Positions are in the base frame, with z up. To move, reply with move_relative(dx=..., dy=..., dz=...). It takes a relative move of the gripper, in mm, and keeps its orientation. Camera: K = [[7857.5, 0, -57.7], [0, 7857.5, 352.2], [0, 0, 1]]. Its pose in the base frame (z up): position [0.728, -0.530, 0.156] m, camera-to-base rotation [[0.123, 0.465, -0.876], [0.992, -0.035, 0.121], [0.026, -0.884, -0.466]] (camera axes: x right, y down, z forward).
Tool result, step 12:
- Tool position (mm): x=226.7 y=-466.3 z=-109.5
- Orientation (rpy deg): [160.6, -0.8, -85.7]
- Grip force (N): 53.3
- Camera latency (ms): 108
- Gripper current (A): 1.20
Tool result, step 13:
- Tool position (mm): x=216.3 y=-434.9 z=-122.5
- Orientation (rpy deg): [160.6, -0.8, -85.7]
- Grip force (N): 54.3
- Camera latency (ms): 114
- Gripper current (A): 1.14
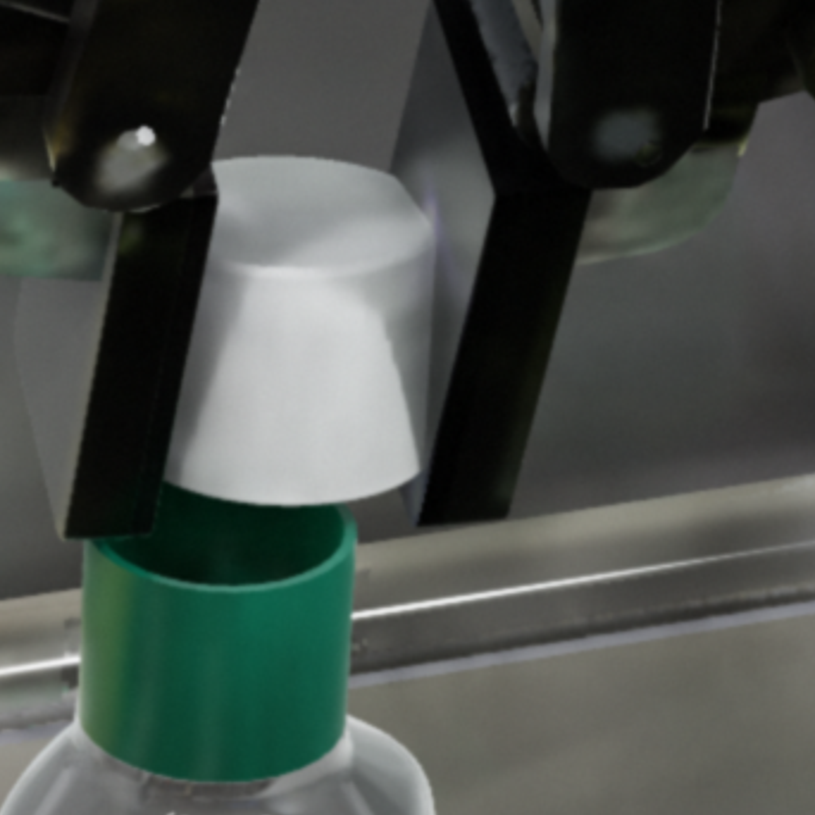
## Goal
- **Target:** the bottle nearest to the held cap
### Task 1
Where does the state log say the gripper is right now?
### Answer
x=216.3 y=-434.9 z=-122.5

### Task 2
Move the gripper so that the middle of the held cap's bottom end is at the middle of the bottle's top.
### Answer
move_relative(dx=4.3, dy=-4.9, dz=-4.4)

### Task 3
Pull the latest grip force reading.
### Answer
54.3 N

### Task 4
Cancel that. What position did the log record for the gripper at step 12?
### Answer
x=226.7 y=-466.3 z=-109.5

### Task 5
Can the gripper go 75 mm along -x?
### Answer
move_relative(dx=-75.0, dy=0.0, dz=0.0)
